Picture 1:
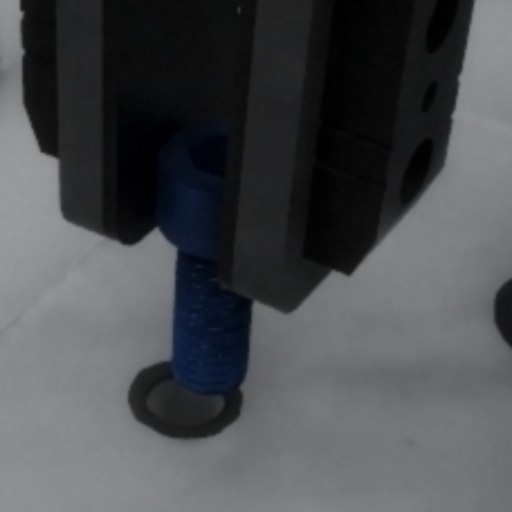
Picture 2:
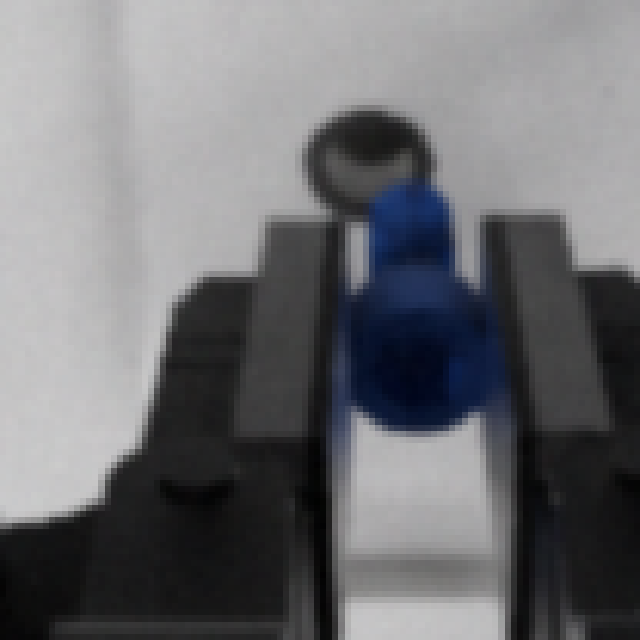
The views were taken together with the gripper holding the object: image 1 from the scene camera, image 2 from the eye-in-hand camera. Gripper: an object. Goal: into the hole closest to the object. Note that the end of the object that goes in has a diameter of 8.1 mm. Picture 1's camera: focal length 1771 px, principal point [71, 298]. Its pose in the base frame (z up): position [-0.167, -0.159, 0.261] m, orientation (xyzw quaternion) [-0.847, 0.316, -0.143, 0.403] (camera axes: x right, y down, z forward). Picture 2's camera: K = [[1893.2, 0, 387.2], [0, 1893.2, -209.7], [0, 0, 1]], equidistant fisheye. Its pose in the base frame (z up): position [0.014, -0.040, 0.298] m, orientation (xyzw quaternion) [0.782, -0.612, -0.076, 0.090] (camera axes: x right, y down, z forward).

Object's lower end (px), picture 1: [209, 372]
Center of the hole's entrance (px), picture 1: [185, 398]
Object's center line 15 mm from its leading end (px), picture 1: [215, 263]
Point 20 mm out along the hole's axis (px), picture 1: [190, 256]
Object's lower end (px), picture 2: [410, 218]
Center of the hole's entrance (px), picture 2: [369, 167]
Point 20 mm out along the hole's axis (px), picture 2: [365, 261]
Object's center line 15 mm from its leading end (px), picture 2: [412, 294]
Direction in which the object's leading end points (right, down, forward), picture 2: [0.00, -0.24, 0.97]
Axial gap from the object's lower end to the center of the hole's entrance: 7.4 mm
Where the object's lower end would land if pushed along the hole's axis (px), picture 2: [410, 185]
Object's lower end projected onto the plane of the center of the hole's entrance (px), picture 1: [206, 422]
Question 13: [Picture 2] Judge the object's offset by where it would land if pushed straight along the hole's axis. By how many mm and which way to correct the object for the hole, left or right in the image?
4.1 mm left
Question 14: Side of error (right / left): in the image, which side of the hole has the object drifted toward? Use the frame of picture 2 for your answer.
Right
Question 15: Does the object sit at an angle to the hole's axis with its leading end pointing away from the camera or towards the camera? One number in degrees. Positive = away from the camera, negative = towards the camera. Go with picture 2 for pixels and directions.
-0.6
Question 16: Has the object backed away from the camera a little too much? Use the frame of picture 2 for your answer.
Yes
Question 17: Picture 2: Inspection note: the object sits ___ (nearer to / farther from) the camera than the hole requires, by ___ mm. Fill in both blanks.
Farther from, 1.9 mm
